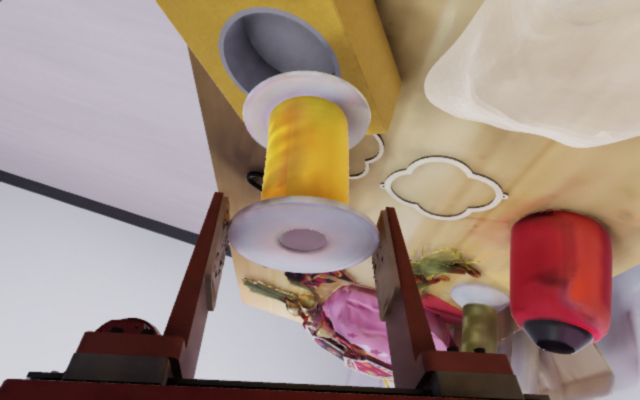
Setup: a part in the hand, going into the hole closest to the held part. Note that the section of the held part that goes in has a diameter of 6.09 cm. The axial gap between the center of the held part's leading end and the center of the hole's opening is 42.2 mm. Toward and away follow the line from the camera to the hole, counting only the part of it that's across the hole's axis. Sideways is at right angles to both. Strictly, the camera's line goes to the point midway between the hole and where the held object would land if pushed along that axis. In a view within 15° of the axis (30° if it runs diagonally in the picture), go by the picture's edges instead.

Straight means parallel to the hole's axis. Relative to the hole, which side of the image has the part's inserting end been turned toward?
Left

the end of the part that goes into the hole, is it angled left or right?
left

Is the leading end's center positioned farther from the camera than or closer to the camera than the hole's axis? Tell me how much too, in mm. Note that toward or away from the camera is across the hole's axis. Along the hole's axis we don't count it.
Closer, 21.5 mm

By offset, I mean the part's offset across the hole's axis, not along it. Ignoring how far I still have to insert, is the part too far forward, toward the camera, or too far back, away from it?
It's too far forward.
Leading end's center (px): (306, 118)
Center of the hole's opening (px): (278, 67)
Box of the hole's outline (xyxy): [223, 12, 335, 111]
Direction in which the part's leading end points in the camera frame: [0.03, -0.85, 0.52]
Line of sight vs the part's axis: 48°
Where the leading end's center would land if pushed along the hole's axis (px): (331, 63)
